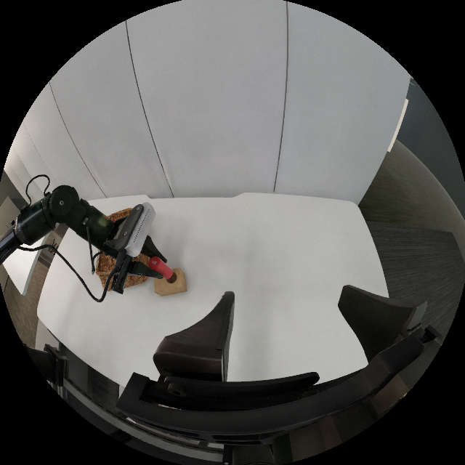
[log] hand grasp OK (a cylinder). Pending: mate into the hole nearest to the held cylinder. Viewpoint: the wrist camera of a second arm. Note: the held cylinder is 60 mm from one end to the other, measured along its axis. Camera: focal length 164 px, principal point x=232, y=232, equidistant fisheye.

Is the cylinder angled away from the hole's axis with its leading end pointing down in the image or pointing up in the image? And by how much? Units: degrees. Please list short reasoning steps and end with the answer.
Leading end at x=167, y=273
50 mm back along its center line: x=156, y=264
If it were straight, that would be at x=158, y=264
The difference has a component of 0.1 px down in the image
At about 0.46 px/mm, that's 0.1 / 0.46 = 0.2 mm
Its rear end leans asin(0.2 / 50) = 0° that way
Final answer: 0°
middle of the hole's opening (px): x=171, y=277
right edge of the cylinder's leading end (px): x=173, y=273
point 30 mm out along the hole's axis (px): x=166, y=273
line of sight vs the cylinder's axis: 36°
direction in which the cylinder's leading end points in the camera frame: [0.13, 0.57, 0.81]
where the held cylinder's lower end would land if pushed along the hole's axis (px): x=173, y=278
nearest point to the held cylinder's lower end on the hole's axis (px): x=165, y=272
